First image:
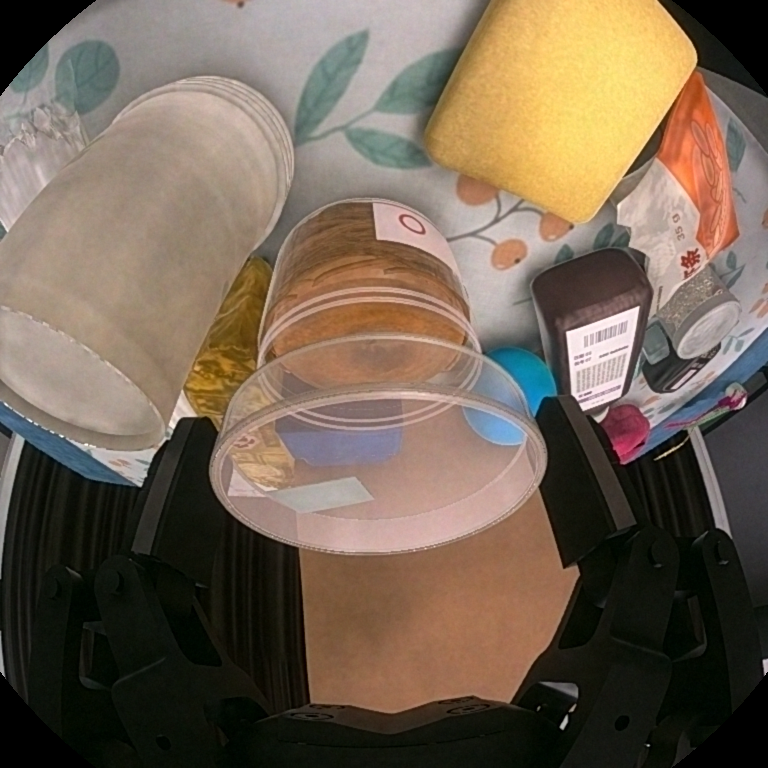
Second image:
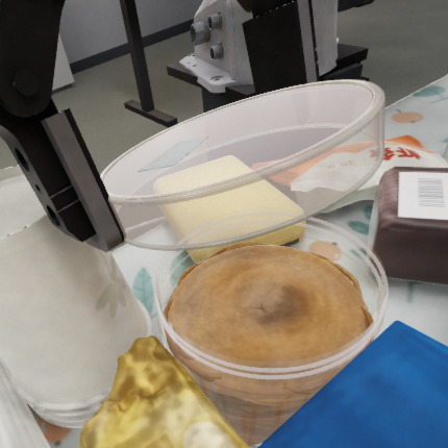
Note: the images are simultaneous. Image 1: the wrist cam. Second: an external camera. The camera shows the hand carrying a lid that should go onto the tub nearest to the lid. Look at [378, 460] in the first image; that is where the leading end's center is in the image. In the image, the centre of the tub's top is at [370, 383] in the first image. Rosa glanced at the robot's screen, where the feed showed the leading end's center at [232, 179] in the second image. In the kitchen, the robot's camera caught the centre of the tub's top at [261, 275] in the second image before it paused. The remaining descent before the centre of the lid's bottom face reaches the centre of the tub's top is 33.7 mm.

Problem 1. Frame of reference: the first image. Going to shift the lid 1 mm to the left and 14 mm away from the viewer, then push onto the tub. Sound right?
Not yet. Tilt the lid's back end 13.7° away from the viewer, pivoting on its leading end. Then make that move, and push it straight on.
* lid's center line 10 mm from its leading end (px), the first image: [379, 492]
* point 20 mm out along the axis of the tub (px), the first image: [374, 434]
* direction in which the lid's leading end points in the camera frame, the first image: [-0.06, -0.69, 0.72]
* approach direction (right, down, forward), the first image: [-0.07, -0.84, 0.53]
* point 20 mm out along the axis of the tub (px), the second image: [263, 231]
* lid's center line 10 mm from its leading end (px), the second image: [225, 148]
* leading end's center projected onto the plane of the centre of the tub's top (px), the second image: [235, 258]
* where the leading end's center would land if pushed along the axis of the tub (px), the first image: [371, 359]
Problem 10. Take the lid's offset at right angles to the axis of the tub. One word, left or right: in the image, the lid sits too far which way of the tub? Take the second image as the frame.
left
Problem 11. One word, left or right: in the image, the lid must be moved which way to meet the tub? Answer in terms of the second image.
right
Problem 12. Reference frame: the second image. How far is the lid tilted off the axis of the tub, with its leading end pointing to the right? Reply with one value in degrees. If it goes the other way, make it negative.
10.4
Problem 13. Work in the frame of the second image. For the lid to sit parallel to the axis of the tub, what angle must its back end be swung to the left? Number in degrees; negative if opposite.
-10.4
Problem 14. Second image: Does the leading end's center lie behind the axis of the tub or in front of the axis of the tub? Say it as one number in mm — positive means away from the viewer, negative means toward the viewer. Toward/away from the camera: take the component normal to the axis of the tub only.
10
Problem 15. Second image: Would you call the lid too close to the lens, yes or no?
No
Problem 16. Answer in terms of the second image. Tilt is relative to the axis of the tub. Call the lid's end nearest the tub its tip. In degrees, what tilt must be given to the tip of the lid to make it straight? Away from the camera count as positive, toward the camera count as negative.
+8.9°
